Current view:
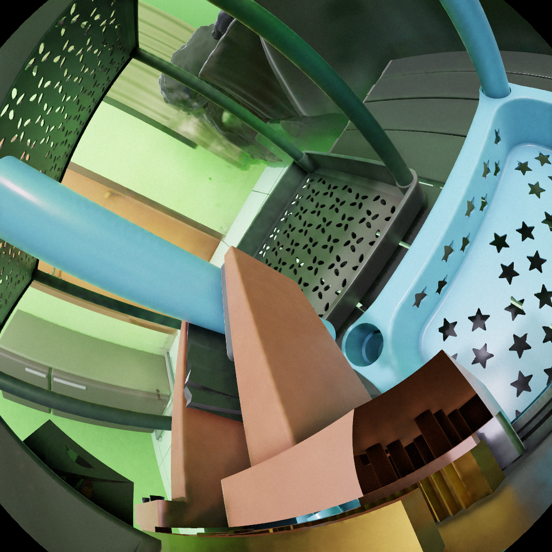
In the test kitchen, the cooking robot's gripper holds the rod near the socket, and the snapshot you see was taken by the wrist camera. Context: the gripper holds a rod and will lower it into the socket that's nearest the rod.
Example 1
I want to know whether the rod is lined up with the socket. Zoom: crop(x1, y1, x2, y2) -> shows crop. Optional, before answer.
crop(150, 180, 430, 460)
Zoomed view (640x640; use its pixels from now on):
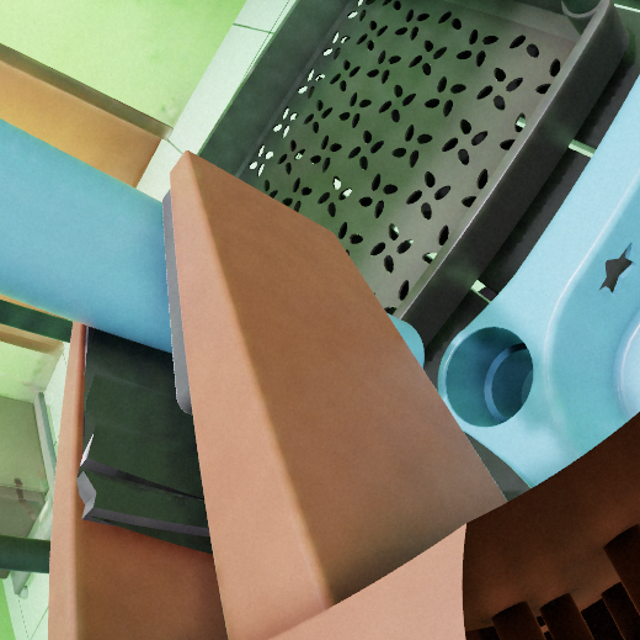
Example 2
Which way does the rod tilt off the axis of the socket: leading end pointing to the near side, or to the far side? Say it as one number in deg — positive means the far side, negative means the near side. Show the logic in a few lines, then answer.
If it were straight, the rod would be seen about 38° from end-on
It's seen about 42° from end-on
Its tail end leans 42 - 38 = 4° to the far side, so its leading end points to the near side
Final answer: -4
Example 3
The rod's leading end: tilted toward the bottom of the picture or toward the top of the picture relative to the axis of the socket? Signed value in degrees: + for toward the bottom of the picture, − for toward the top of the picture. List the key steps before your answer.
Leading end at (390, 365)
50 mm back along its center line: (161, 278)
If it were straight, that would be at (163, 301)
The difference has a component of 22.0 px toward the top of the picture
At about 7.25 px/mm, that's 22.0 / 7.25 = 3.0 mm
Its tail end leans asin(3.0 / 50) = 3° that way, so its leading end points toward the bottom of the picture
Final answer: 3
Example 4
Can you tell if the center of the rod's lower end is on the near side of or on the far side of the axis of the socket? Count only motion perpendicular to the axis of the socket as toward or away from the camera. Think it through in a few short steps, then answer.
Leading end at (390, 365), socket at (486, 376)
Gap along the axis ≈ 11.9 mm
Pushed straight in, it lands at (424, 373)
Its miss has a component of 60.7 px to the far side
Scale that way ≈ 4.19 px/mm
Offset = 60.7 / 4.19 = 14.5 mm
Final answer: Far side
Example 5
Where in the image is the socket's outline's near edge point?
(531, 386)
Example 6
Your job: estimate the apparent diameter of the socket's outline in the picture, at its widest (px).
101 px
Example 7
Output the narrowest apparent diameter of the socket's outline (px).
86 px
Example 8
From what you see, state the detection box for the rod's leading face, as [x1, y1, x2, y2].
[356, 321, 427, 410]
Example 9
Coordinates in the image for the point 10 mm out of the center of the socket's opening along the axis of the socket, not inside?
(461, 369)
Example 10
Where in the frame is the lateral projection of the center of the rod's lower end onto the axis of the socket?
(455, 368)
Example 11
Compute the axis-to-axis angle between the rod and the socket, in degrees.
5 degrees
